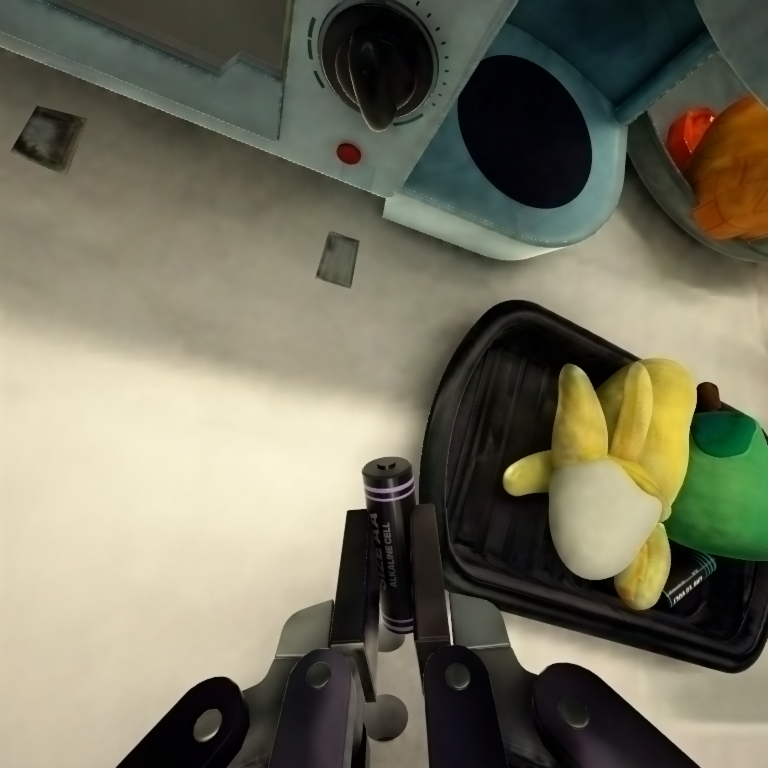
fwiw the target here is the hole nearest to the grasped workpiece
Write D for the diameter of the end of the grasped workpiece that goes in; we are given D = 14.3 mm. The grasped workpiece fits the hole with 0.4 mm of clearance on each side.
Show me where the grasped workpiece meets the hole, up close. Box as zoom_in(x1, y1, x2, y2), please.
zoom_in(230, 368, 630, 768)
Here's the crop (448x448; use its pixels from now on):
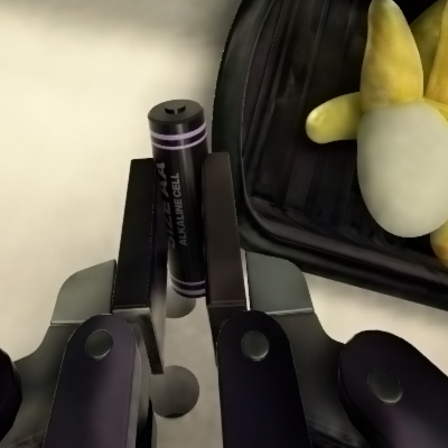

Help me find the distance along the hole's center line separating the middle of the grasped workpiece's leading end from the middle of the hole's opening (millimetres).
33.4

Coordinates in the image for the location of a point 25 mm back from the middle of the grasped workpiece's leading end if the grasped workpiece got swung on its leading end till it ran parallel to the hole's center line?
(190, 191)

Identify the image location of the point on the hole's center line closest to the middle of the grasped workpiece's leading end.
(164, 281)

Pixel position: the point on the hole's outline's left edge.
(145, 392)

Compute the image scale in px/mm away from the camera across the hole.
3.5

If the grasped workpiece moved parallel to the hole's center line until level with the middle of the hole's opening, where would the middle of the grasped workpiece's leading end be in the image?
(202, 386)

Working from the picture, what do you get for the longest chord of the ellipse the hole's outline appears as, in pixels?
55

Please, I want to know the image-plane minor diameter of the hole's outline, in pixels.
52

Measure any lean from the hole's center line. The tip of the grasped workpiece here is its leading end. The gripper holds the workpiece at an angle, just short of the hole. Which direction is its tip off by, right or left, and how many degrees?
Right, 3 degrees

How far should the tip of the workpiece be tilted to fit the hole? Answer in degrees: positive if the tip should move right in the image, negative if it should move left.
-3°

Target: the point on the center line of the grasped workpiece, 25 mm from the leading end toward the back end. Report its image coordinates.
(185, 196)

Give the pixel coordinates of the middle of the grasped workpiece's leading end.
(195, 278)

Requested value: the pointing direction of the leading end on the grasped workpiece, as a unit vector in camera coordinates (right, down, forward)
[0.12, 0.97, 0.21]

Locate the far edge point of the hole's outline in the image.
(171, 365)

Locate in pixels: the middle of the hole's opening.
(172, 390)

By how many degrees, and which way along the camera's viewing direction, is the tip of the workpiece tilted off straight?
4° away from the camera

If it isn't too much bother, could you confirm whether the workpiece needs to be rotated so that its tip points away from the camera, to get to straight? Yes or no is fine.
No

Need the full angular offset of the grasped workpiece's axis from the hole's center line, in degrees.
5
